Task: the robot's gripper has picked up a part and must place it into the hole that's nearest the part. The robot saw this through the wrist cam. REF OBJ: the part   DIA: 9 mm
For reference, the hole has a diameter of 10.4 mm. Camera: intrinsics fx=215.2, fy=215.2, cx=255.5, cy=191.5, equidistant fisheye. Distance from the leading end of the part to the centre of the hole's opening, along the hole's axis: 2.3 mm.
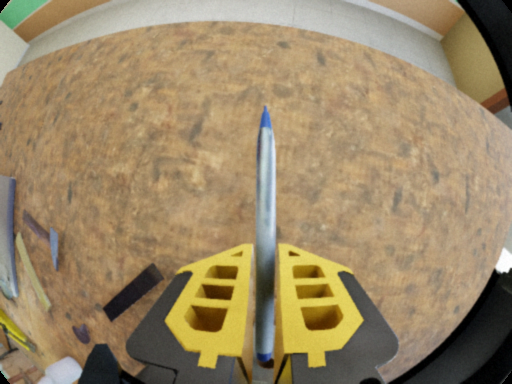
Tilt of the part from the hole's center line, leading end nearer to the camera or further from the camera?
further
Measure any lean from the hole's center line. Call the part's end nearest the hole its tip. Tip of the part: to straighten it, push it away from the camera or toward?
Toward
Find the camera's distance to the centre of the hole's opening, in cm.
12.9 cm
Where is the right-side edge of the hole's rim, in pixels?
(277, 364)
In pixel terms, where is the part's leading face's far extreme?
(264, 354)
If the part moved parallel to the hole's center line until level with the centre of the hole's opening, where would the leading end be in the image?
(262, 361)
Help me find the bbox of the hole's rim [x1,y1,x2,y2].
[257, 357, 276, 368]
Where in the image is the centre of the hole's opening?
(267, 362)
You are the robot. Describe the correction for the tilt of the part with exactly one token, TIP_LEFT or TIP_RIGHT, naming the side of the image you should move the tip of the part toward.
TIP_LEFT
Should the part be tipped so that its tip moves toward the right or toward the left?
Its tip should move toward the left.
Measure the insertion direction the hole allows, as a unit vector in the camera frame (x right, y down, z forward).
[-0.17, 0.98, -0.09]
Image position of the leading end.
(263, 358)
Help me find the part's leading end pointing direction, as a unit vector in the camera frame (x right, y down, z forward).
[0.00, 1.00, -0.07]
